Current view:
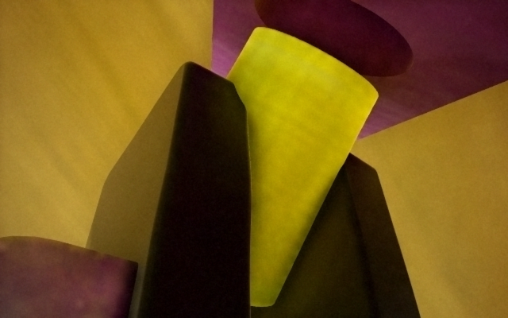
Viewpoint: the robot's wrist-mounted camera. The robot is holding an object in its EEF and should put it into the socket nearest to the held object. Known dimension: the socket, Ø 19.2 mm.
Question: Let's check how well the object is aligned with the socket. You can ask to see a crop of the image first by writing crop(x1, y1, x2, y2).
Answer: crop(190, 0, 480, 290)
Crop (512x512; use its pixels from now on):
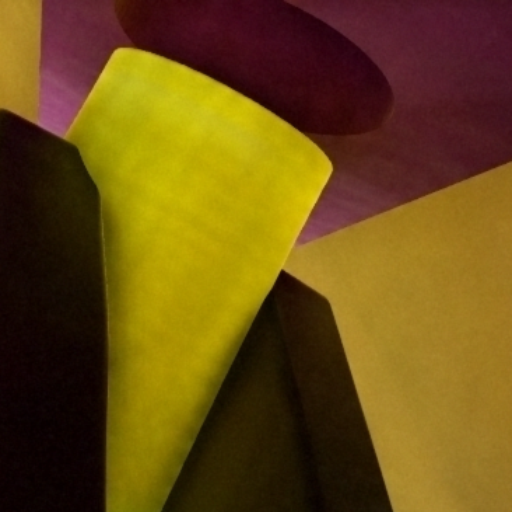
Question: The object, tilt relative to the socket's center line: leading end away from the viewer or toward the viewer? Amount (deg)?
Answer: toward, 9°
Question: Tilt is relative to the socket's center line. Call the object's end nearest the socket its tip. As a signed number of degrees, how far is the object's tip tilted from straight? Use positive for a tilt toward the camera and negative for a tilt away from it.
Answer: +9°
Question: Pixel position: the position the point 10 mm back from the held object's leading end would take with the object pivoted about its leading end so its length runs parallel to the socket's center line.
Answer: (159, 251)
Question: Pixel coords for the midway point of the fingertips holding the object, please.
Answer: (84, 299)
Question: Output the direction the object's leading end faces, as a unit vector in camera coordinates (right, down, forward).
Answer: [0.48, -0.87, -0.05]
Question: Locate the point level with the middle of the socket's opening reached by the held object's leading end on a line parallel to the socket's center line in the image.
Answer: (245, 61)
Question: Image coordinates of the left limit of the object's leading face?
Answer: (114, 52)
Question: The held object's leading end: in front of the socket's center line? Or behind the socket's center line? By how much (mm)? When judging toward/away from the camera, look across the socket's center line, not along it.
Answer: 0 mm
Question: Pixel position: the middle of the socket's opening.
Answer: (249, 62)
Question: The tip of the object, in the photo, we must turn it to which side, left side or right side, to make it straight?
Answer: left
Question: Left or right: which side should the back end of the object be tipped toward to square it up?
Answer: Right
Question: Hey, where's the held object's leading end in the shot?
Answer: (222, 111)
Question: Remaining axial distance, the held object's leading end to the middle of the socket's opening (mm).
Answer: 4 mm
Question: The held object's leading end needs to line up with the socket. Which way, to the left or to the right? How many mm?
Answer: 0 mm
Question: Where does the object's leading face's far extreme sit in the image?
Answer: (216, 130)
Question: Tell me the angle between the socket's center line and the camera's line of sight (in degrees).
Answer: 68°
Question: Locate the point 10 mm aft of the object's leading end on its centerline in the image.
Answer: (147, 247)
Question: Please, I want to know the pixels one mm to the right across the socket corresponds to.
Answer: 15.5
